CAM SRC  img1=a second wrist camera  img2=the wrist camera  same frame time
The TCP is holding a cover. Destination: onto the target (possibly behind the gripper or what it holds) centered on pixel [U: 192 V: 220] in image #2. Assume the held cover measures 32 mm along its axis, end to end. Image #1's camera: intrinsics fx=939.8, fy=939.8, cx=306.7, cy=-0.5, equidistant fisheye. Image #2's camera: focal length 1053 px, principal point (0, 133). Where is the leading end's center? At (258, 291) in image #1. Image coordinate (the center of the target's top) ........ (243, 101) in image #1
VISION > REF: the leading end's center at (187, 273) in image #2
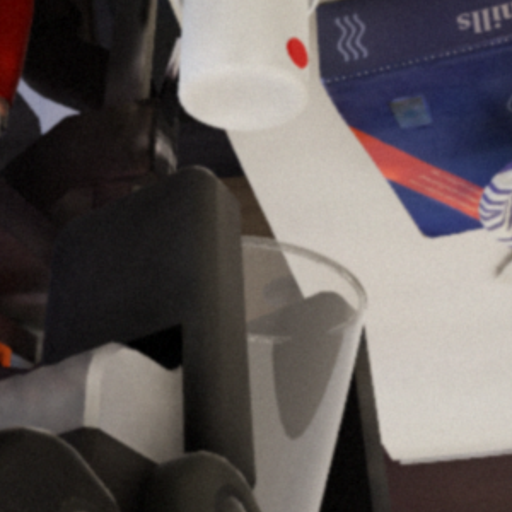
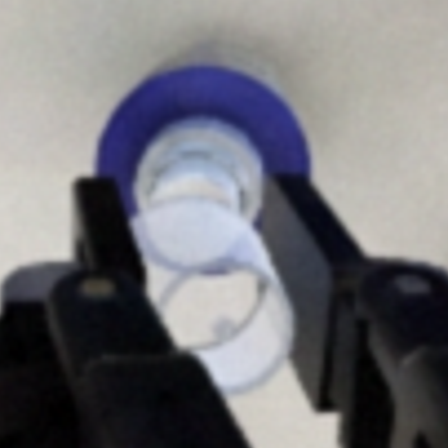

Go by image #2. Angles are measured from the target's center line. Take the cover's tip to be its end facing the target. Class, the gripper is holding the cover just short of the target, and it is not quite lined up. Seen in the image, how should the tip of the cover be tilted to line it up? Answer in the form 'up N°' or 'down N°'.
up 2.3°
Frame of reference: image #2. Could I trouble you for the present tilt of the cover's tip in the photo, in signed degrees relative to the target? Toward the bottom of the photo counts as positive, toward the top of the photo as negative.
+2.3°
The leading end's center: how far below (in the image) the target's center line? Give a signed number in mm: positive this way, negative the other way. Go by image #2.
2.7
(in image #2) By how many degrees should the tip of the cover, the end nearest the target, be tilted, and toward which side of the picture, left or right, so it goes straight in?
11.1° to the right
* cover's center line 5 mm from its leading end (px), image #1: (252, 328)
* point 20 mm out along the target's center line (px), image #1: (241, 239)
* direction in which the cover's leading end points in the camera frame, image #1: [0.11, -0.70, 0.71]
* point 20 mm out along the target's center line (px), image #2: (187, 246)
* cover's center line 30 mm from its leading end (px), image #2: (221, 325)
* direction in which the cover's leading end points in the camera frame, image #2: [0.02, -0.10, 0.99]
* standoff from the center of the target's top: 27.4 mm
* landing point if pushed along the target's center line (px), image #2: (194, 235)
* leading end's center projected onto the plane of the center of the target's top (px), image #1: (258, 94)
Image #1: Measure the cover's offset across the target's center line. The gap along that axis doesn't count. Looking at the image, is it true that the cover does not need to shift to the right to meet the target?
Yes
